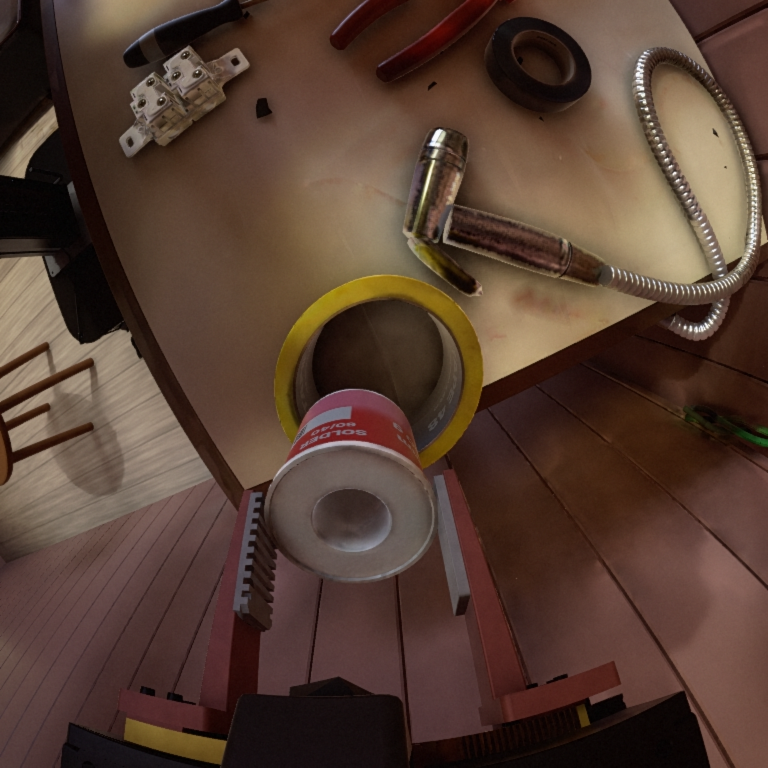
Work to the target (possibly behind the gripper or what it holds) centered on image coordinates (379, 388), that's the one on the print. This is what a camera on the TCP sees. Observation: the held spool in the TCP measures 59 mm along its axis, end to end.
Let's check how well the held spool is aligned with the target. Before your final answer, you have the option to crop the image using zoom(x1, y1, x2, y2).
zoom(160, 170, 590, 600)
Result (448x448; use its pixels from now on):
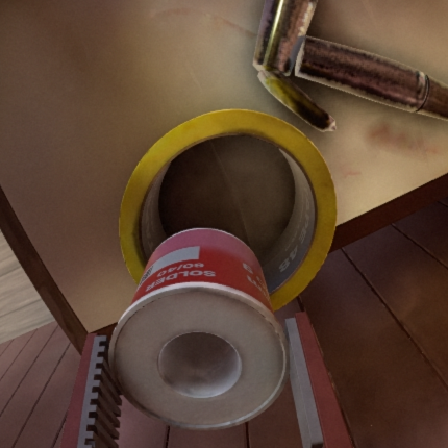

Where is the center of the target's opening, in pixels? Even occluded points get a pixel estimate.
(228, 227)

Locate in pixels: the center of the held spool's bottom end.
(203, 284)

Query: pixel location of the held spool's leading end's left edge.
(144, 281)

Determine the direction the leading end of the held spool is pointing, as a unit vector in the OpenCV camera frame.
[-0.04, -0.29, 0.96]

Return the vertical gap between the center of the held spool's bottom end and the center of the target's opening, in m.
0.0119

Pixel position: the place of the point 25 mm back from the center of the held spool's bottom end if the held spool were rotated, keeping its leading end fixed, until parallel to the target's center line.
(200, 313)

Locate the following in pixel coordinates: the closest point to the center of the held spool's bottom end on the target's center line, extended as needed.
(228, 236)

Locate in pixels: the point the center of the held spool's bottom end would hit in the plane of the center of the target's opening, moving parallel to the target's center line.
(204, 273)

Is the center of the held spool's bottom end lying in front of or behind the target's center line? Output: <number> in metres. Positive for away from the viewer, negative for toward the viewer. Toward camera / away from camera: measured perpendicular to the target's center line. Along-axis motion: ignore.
0.0226

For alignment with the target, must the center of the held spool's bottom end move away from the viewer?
No

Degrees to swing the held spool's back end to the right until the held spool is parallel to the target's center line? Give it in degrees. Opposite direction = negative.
-1.2
